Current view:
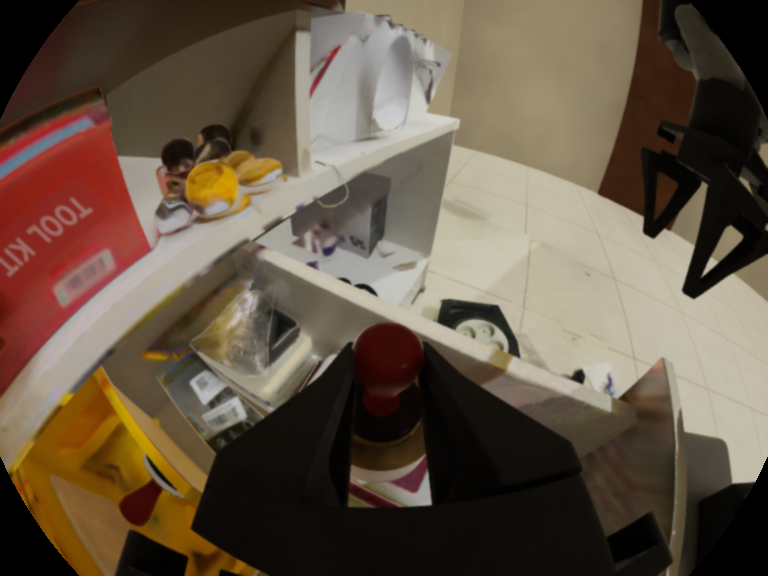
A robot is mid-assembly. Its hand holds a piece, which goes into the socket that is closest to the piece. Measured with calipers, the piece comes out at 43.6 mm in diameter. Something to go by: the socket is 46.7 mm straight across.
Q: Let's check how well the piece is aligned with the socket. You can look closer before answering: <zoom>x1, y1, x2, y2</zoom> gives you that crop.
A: <zoom>260, 240, 510, 490</zoom>
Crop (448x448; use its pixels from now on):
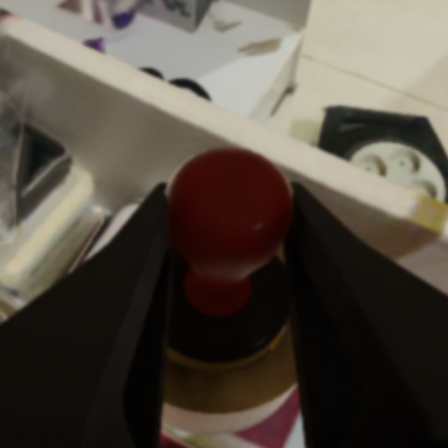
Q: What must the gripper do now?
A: Swing the piece's top 3.8° away from the viewer, pivoting on its leading end. Move the piece 2.6 mm away from the viewer. Then slide it straight in.
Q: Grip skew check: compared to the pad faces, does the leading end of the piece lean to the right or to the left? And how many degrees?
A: 2.7° left
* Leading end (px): (214, 305)
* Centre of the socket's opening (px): (215, 304)
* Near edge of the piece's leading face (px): (204, 372)
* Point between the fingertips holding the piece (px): (228, 203)
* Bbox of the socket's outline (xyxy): [141, 243, 288, 373]
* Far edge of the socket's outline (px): (224, 243)
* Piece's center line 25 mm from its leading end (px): (219, 274)
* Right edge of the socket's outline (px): (288, 313)
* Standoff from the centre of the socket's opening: 5.2 mm
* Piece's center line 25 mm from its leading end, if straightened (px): (219, 268)
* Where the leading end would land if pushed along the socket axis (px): (213, 311)
